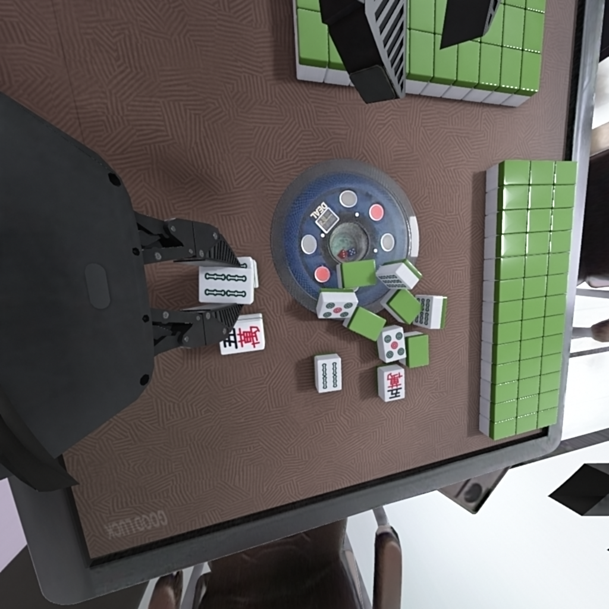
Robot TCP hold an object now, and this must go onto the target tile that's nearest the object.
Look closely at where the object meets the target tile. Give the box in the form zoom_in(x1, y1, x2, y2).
zoom_in(170, 230, 290, 350)
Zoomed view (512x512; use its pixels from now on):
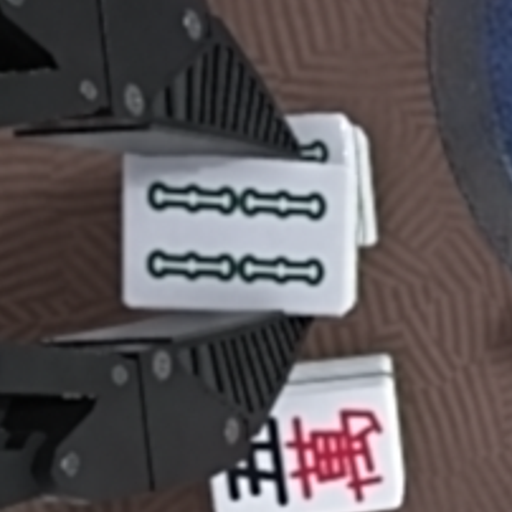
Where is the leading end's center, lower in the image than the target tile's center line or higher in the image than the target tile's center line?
lower
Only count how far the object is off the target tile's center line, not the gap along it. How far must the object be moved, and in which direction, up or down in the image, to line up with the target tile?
13 mm up
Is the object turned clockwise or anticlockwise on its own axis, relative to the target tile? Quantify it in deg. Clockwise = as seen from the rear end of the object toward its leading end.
clockwise, 7°
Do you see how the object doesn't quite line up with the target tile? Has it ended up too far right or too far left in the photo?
It's ended up too far right.
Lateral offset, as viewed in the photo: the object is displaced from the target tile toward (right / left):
Right
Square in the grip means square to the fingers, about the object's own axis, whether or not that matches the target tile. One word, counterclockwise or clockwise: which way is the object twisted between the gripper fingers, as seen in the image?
clockwise
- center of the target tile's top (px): x=254, y=185
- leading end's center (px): x=261, y=235
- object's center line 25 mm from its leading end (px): x=237, y=235
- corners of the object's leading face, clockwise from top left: x=159, y=158, x=361, y=173, x=356, y=307, x=158, y=298
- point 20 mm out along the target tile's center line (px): x=235, y=180
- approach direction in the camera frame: [-0.17, -0.10, 0.98]
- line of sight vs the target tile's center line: 13°
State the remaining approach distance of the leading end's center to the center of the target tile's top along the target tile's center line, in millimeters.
Can't tell exactly from nearly end-on: probably 0 to 8 mm. A side view would help.
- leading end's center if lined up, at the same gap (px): x=252, y=184
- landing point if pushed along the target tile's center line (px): x=263, y=235
